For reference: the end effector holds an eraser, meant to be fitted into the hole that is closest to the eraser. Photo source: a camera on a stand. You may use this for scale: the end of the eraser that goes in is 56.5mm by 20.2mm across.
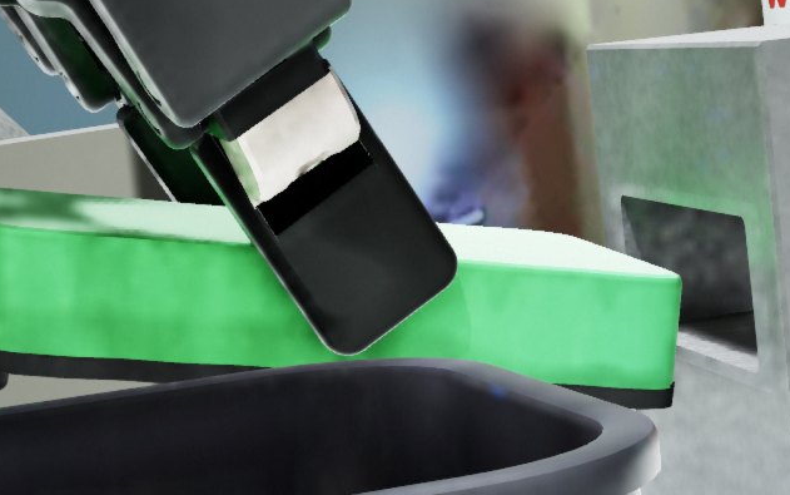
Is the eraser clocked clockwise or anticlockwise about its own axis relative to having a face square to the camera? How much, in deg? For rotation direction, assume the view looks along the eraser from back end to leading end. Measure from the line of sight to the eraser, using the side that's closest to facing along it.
Clockwise, 7.6 degrees
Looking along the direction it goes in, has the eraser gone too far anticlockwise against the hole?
No
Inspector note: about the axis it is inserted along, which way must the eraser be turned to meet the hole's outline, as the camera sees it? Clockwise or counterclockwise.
counterclockwise
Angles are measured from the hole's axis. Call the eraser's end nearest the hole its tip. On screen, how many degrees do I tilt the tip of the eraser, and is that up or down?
10.8°, up
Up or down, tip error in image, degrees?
Down 10.8°
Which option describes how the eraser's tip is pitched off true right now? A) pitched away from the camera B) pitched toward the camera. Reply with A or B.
A
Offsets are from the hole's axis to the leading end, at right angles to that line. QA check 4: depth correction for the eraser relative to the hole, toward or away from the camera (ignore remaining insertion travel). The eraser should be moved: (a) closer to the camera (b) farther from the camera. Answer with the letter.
a
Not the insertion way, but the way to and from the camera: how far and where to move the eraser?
9.6 mm closer to the camera
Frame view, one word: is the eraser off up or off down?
down
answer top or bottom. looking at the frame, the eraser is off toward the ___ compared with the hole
bottom
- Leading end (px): (624, 316)
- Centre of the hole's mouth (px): (684, 277)
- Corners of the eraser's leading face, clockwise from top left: (575, 235), (694, 276), (679, 408), (562, 352)
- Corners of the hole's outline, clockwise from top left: (619, 194), (744, 217), (759, 374), (632, 329)
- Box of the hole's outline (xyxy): [619, 194, 759, 374]
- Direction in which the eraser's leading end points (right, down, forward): [0.94, 0.08, 0.33]
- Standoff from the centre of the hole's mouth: 7.6 mm
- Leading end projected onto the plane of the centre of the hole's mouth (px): (669, 310)
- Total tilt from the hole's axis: 12.5 degrees
